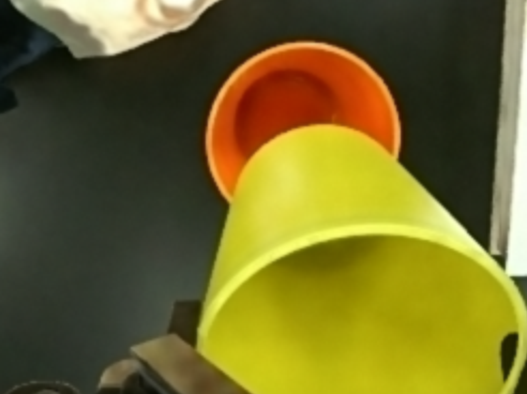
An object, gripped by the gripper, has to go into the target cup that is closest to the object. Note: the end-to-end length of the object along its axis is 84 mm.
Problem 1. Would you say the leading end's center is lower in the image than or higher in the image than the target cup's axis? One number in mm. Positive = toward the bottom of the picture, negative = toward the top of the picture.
14.3

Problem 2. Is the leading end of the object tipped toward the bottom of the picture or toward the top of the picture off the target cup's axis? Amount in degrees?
up, 17 degrees

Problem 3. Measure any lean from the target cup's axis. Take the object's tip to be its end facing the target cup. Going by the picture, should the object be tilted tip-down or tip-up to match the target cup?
tip-down

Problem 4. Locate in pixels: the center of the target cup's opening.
(302, 142)

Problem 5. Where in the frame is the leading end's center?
(315, 195)

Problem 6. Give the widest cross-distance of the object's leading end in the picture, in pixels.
151 px

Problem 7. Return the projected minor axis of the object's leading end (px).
130 px

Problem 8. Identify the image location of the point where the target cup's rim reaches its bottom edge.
(299, 230)

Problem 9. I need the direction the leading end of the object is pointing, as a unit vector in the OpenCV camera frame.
[0.02, -0.50, 0.86]

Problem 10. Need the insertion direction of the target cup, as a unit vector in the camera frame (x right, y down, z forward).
[0.03, -0.23, 0.97]

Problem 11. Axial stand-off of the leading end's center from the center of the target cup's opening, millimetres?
Can't tell exactly when looking along the axis: about 21 to 47 mm. A look from the side would help.

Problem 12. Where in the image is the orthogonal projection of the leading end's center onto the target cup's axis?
(313, 155)

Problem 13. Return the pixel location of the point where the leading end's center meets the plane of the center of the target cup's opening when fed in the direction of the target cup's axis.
(304, 177)
